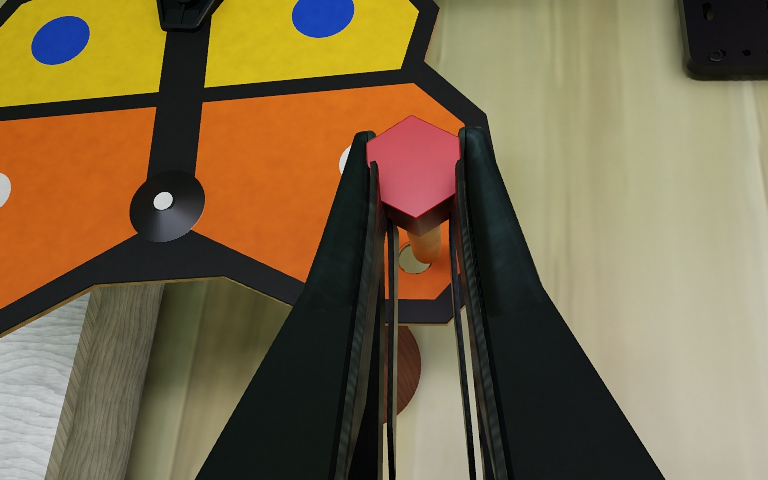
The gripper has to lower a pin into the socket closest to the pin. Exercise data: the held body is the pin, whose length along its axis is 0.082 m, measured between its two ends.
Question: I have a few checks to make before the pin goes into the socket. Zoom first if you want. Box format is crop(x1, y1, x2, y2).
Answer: crop(370, 190, 480, 300)
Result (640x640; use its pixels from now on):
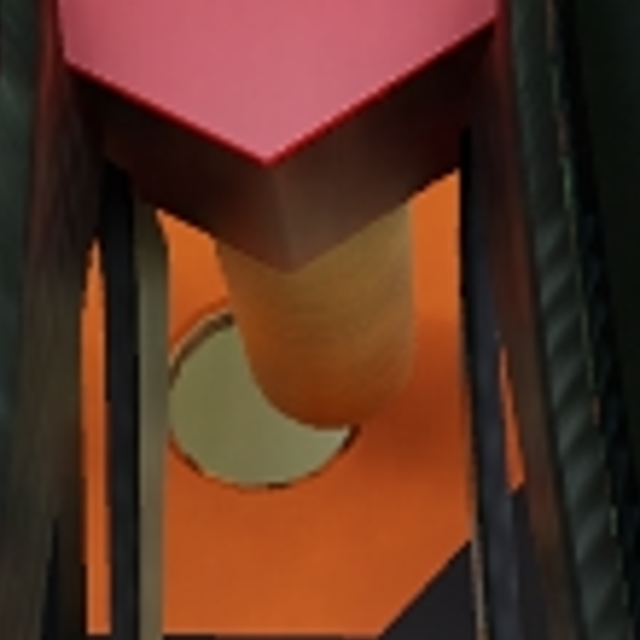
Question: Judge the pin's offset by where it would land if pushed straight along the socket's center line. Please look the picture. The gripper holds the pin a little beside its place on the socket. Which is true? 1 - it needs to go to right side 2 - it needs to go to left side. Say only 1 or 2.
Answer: 2
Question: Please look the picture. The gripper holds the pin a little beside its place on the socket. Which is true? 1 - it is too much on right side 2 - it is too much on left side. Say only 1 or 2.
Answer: 1
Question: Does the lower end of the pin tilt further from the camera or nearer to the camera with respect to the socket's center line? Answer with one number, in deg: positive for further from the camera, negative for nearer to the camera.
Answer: +13
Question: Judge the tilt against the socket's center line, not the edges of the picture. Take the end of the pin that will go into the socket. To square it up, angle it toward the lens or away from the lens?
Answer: Toward the lens
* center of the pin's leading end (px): (332, 351)
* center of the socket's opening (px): (260, 390)
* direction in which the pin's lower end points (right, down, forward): [0.09, 0.18, 0.98]
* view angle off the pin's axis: 10°
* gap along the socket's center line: 3.7 mm
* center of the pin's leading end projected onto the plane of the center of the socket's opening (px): (336, 380)
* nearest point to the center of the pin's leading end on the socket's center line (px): (254, 362)
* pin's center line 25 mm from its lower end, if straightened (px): (295, 127)
